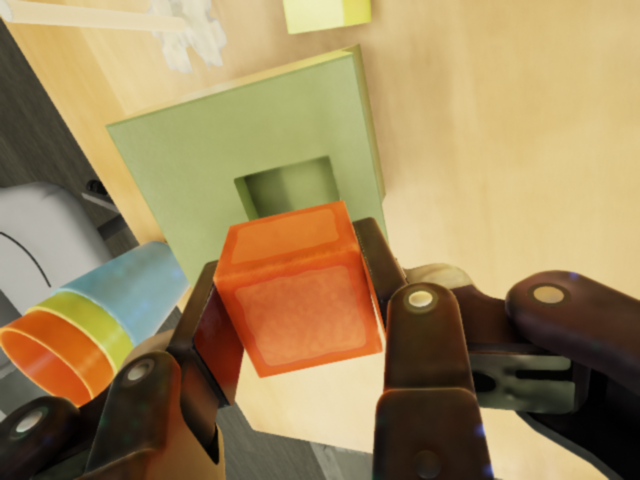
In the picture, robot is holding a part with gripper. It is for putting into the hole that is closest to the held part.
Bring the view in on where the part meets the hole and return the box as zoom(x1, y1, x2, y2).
zoom(140, 110, 420, 390)
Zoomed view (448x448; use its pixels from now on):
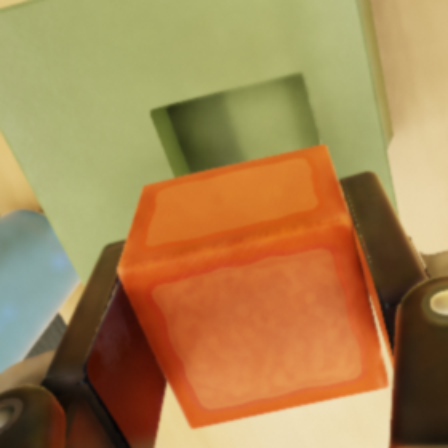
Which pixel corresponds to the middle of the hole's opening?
(247, 161)
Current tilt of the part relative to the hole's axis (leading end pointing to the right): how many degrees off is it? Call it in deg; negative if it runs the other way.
-1
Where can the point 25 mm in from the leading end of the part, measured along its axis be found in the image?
(261, 320)
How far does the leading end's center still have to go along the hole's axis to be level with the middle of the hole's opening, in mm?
34.2 mm
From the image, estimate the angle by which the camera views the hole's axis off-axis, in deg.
24°
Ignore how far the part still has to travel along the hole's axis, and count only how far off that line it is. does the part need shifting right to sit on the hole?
no
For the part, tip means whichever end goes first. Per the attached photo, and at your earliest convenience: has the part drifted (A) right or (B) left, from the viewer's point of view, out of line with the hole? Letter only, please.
A
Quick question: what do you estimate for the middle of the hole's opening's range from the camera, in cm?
14.9 cm
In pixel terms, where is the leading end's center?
(258, 241)
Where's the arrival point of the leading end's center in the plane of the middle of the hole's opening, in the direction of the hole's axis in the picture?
(256, 171)
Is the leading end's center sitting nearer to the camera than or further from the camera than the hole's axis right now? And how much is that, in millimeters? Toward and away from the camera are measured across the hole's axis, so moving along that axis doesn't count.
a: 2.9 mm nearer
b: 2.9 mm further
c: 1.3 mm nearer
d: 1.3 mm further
b
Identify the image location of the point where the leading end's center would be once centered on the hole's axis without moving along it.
(246, 229)
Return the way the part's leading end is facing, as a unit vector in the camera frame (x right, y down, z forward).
[-0.07, -0.48, 0.87]
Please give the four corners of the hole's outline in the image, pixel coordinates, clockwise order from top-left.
(147, 110), (302, 68), (337, 207), (200, 242)
